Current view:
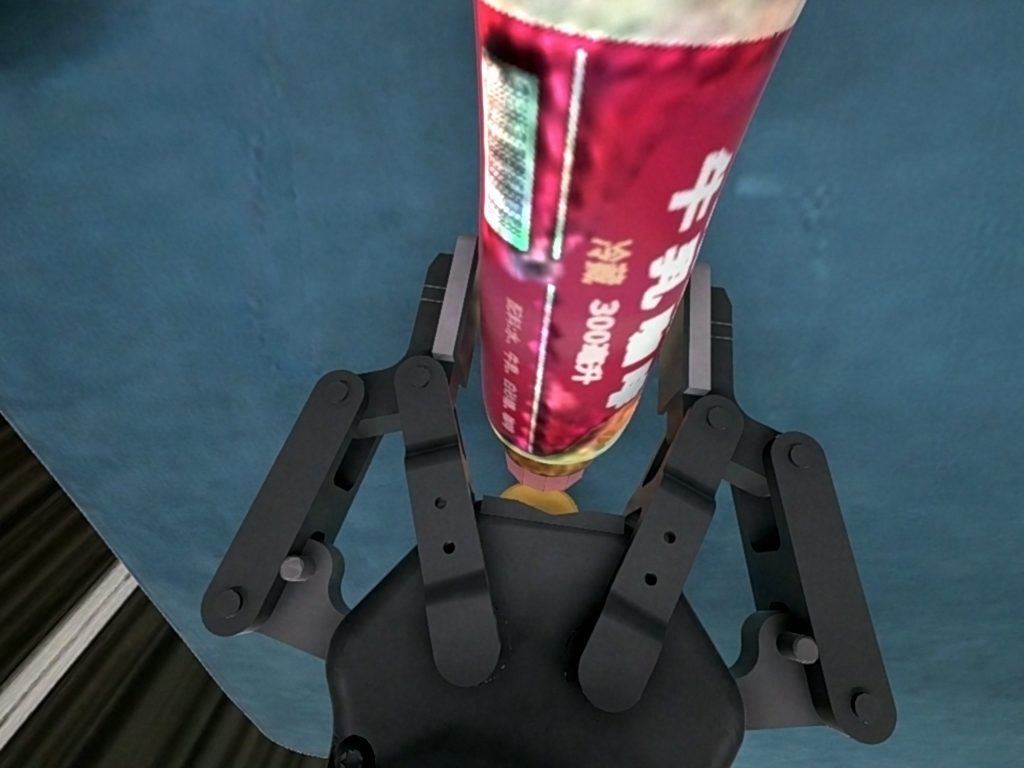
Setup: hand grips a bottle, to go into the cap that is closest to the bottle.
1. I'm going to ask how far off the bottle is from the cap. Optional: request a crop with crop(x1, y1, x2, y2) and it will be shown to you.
crop(320, 180, 800, 660)
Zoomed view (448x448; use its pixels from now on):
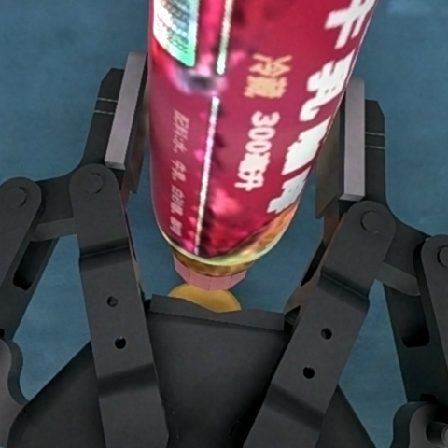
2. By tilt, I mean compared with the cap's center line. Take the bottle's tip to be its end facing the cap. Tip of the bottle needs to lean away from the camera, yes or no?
No
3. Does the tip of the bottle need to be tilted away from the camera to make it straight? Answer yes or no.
no
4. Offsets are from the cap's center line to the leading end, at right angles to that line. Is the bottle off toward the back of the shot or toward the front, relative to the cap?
Toward the front
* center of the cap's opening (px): (202, 310)
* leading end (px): (210, 257)
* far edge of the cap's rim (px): (206, 284)
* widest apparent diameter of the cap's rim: 72 px
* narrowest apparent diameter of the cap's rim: 55 px
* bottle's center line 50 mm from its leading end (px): (224, 180)
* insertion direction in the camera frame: [-0.07, 0.82, 0.57]
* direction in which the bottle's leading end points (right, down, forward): [-0.05, 0.64, 0.77]
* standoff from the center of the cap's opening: 37.5 mm
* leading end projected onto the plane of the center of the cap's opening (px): (202, 315)
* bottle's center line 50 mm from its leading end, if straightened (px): (225, 156)
